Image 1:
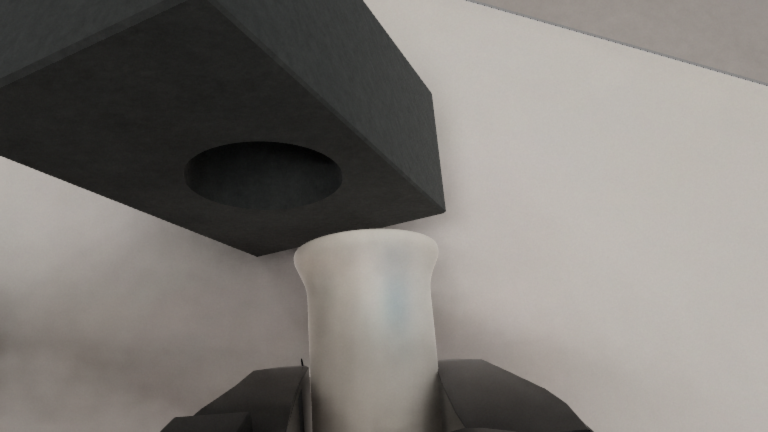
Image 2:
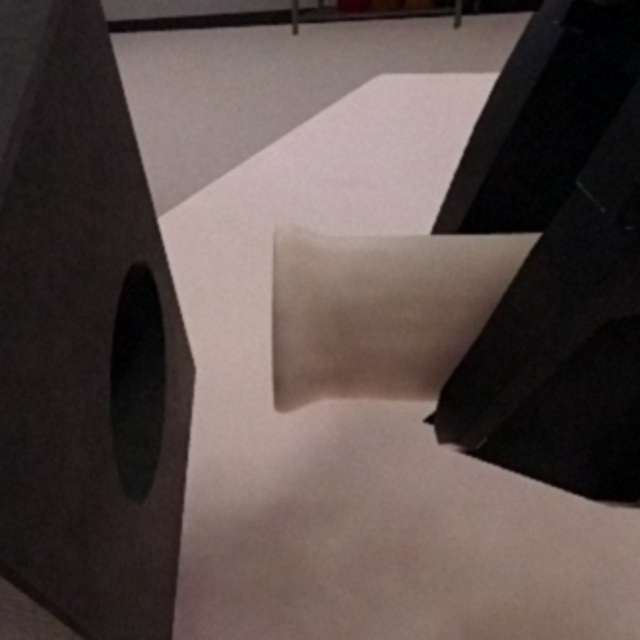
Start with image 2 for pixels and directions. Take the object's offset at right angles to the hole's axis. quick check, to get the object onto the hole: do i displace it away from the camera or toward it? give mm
toward the camera, 18 mm

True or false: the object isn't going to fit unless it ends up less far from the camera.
True

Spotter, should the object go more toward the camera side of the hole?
Yes

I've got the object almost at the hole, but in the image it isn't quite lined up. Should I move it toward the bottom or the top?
bottom

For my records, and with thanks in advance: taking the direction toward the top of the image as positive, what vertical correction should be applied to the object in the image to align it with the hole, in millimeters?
-9 mm
